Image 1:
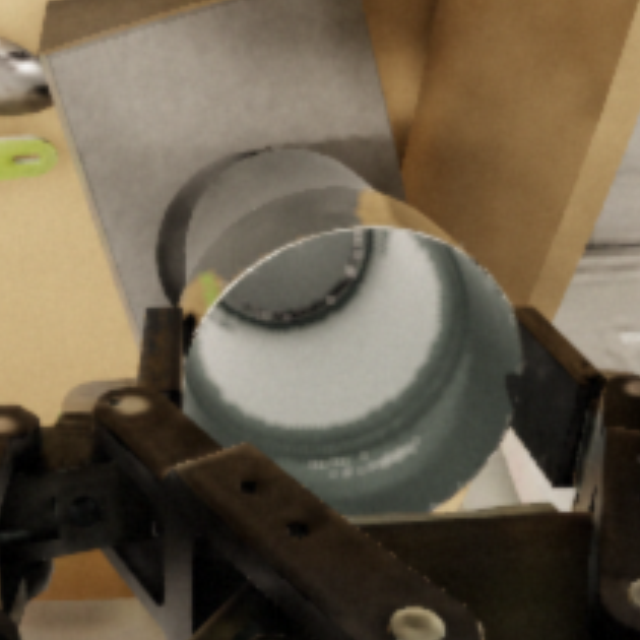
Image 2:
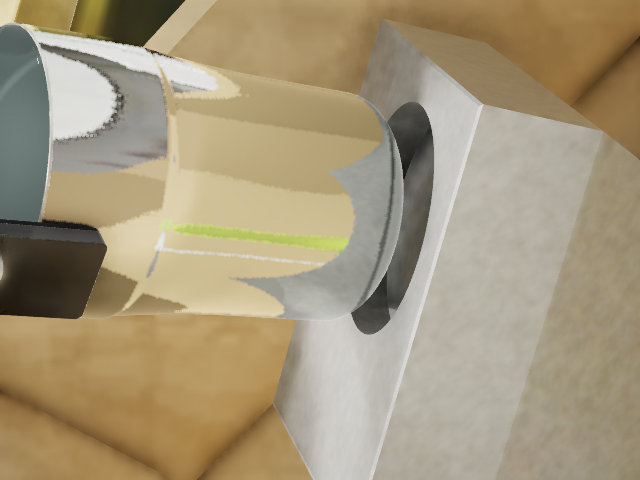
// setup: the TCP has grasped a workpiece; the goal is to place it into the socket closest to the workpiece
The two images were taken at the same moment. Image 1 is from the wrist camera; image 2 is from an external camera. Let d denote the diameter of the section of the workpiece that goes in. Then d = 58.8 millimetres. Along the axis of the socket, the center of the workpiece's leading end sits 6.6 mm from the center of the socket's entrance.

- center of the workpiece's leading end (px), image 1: (282, 240)
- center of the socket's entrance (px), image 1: (252, 248)
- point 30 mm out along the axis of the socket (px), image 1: (289, 277)
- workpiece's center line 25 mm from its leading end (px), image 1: (296, 268)
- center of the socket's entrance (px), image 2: (388, 217)
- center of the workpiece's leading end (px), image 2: (355, 209)
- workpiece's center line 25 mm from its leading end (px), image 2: (269, 199)
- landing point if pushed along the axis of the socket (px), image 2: (379, 214)
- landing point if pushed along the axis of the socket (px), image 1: (275, 235)

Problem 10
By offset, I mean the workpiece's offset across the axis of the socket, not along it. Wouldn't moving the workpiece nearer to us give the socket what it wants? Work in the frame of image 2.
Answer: Yes

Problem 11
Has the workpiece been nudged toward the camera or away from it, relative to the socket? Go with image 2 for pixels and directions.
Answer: Away from it

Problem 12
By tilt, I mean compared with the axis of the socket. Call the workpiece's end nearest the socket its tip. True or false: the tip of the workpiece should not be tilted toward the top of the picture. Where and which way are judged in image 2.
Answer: True

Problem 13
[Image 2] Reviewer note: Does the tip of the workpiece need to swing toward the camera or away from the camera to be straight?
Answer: The tip needs to swing 12° toward the camera.

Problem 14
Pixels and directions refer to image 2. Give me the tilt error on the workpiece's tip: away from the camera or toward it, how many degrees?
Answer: Away from the camera, 12°

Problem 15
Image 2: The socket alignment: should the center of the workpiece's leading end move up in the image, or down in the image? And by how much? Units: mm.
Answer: 0.4 mm down
